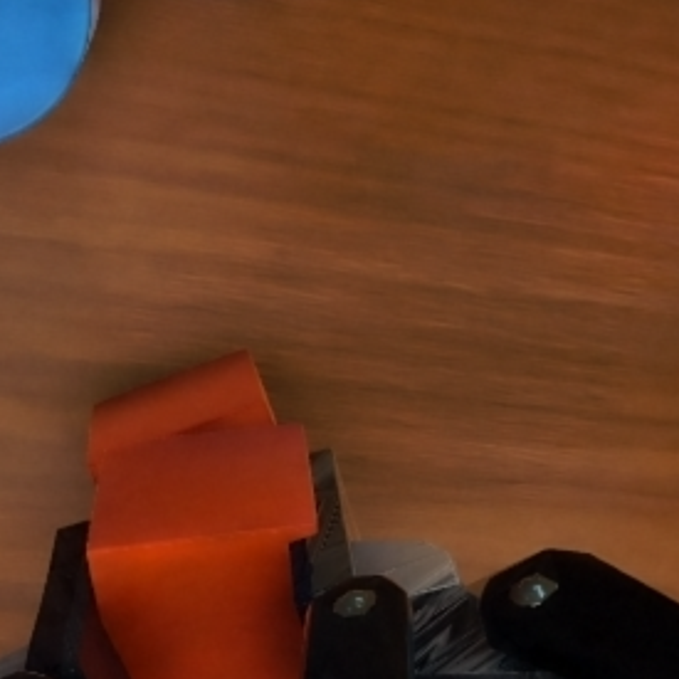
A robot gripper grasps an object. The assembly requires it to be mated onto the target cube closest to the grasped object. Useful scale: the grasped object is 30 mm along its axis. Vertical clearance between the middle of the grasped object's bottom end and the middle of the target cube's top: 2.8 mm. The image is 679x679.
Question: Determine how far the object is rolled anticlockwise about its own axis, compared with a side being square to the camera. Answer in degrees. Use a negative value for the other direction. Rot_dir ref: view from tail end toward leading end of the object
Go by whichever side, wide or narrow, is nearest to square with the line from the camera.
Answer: 7
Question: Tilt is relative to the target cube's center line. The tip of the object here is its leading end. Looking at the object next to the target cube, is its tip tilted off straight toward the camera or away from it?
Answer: Its tip is tilted off toward the camera.
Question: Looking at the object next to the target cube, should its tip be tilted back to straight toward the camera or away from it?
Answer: Its tip should be tilted back away from the camera.
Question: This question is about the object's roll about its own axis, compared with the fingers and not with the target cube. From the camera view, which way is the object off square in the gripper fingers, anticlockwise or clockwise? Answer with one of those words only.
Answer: clockwise
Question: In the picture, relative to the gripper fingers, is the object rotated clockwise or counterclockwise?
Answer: It's rotated clockwise.
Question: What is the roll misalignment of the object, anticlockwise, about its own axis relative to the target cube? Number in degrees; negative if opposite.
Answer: -12
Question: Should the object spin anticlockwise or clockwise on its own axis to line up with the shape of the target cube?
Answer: Anticlockwise
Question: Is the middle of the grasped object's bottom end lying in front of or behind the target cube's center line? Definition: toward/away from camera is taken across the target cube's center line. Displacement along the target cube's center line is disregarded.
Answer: In front
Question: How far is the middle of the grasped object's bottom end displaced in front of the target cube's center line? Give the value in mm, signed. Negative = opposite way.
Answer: 1.3
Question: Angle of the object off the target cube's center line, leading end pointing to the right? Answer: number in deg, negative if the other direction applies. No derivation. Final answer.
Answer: 5
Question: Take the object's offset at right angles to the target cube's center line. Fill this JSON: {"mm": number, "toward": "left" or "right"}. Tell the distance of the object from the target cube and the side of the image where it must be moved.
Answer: {"mm": 1.1, "toward": "left"}
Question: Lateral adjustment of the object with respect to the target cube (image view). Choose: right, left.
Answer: Left
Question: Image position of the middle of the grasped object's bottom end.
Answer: [216, 516]
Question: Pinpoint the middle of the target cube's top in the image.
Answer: [210, 517]
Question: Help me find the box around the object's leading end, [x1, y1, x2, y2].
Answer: [103, 420, 320, 604]
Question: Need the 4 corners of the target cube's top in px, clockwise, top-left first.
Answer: [83, 465], [266, 398], [327, 564], [157, 626]
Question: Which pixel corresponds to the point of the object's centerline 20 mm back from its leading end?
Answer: [217, 589]
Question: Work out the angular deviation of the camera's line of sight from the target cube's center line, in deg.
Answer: 25°
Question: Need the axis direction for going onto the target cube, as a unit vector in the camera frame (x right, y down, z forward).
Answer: [-0.15, -0.45, 0.88]
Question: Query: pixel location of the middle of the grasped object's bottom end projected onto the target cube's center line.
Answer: [211, 524]
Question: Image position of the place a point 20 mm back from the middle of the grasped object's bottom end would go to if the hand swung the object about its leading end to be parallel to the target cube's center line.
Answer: [227, 576]
